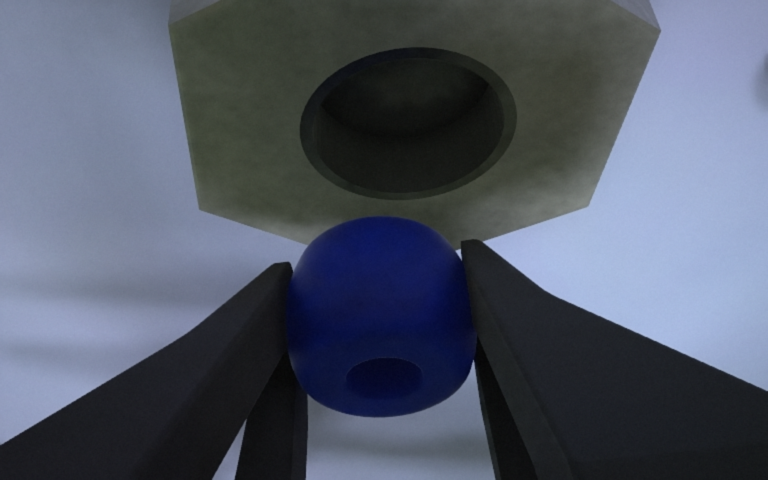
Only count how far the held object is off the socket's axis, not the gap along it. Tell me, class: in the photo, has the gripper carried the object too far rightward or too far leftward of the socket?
It has carried it too far leftward.
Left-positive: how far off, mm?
7 mm
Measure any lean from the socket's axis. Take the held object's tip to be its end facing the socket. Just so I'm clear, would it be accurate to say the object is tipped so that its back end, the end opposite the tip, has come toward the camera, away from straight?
Yes
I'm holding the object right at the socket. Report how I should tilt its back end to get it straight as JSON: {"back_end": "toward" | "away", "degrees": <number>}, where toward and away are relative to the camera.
{"back_end": "away", "degrees": 4.6}
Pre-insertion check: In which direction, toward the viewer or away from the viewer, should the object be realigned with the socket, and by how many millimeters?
Toward the viewer, 12 mm
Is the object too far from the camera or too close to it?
Too far from the camera, by 12 mm.
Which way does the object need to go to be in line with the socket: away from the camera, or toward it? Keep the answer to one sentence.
It needs to go toward the camera.
